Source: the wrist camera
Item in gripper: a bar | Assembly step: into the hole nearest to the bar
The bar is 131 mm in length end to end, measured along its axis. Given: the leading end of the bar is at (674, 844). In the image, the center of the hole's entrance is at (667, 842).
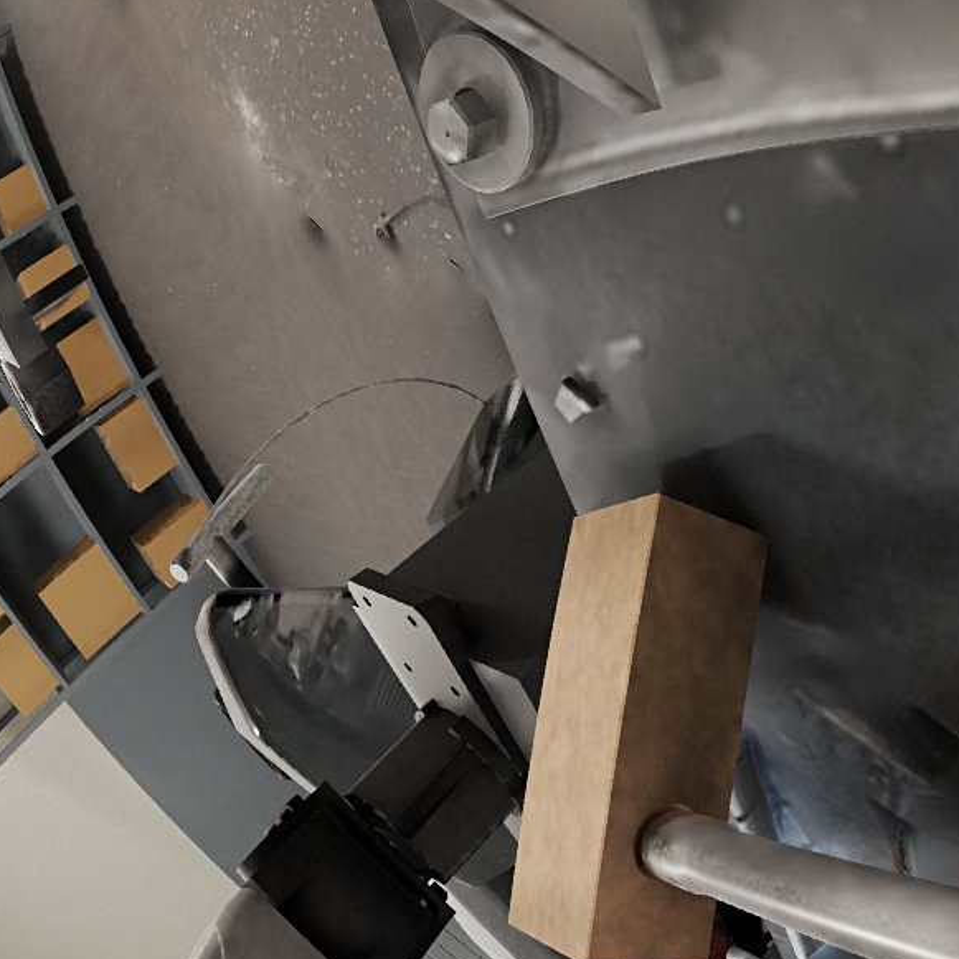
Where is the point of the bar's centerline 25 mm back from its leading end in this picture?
(744, 867)

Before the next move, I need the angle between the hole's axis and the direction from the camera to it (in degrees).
37.5

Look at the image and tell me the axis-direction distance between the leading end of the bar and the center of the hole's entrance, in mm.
2.1

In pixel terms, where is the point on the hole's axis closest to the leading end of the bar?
(674, 843)

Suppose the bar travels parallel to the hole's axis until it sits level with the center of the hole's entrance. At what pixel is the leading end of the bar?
(667, 842)

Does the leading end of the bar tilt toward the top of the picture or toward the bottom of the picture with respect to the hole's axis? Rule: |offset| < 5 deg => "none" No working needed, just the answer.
none

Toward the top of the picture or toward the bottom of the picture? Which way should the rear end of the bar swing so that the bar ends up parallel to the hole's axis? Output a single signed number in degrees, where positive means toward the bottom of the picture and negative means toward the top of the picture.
-2.0

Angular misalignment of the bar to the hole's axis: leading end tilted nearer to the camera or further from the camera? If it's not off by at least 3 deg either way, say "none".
Further

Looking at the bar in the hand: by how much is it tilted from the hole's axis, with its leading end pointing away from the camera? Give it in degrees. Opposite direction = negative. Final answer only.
9.1
